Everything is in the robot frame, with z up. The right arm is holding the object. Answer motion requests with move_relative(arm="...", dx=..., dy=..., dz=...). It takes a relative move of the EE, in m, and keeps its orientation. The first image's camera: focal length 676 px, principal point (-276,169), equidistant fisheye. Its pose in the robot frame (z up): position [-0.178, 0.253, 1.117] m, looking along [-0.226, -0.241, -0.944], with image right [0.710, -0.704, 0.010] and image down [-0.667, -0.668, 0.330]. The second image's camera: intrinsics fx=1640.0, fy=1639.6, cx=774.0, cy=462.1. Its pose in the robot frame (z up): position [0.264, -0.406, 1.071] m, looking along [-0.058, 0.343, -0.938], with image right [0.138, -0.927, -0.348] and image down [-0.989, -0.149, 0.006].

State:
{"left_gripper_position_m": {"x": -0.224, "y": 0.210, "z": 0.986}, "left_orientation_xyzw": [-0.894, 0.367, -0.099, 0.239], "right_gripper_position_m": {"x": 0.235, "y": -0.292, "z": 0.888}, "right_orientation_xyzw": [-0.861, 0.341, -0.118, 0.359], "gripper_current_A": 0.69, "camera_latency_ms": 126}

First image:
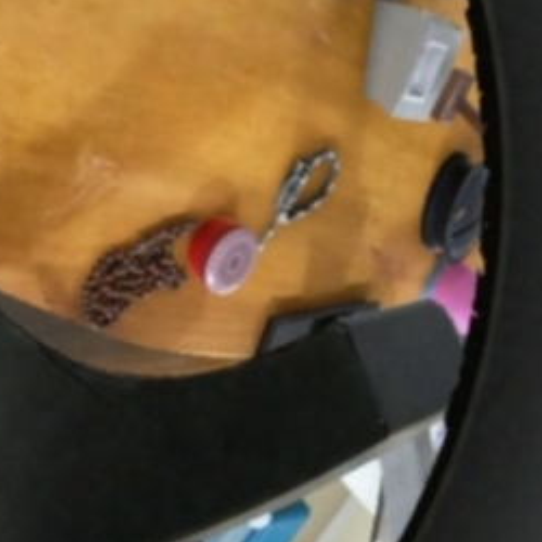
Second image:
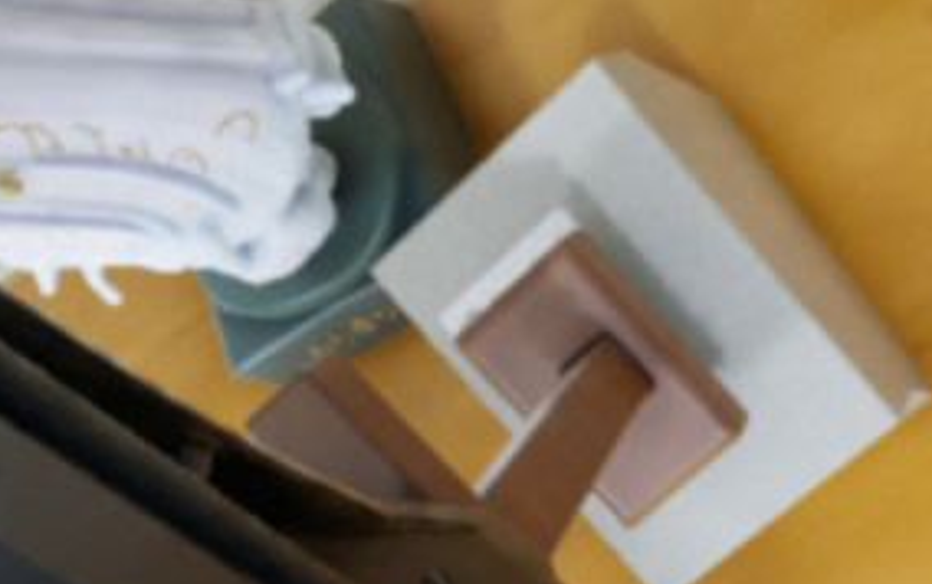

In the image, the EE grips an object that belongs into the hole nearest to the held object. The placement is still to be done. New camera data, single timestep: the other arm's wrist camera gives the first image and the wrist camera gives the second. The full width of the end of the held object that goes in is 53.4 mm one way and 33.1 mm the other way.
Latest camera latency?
126 ms

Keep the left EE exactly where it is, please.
move_relative(arm="left", dx=0.000, dy=0.000, dz=0.000)

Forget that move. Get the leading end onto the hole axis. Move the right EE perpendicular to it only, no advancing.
move_relative(arm="right", dx=-0.007, dy=0.011, dz=0.000)
